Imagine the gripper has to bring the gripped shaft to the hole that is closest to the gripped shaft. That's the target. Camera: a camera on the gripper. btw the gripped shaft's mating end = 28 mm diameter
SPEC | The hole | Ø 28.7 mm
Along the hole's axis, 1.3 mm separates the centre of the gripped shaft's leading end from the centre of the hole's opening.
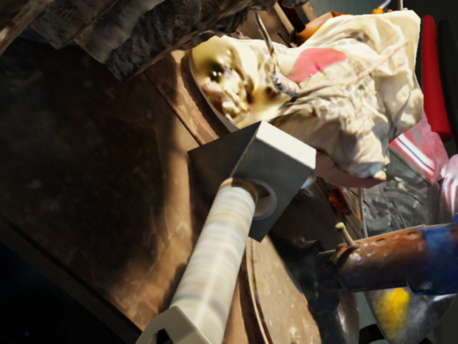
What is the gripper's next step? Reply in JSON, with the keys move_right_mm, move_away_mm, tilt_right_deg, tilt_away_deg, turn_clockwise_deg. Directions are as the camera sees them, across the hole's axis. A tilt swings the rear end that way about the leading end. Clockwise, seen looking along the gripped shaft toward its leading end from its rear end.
{"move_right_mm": 10.5, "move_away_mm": 1.8, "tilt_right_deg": -1, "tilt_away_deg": 0, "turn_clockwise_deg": 0}

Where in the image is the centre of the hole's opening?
(252, 199)

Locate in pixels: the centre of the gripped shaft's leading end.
(238, 194)

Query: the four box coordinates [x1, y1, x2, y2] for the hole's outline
[232, 182, 272, 216]

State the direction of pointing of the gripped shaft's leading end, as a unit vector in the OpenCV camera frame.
[0.20, -0.48, 0.86]

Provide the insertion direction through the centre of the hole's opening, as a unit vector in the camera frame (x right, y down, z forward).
[0.21, -0.47, 0.85]

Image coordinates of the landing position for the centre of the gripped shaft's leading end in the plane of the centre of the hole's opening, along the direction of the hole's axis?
(238, 193)

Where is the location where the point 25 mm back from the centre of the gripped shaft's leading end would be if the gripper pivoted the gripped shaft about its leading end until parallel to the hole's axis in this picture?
(230, 214)
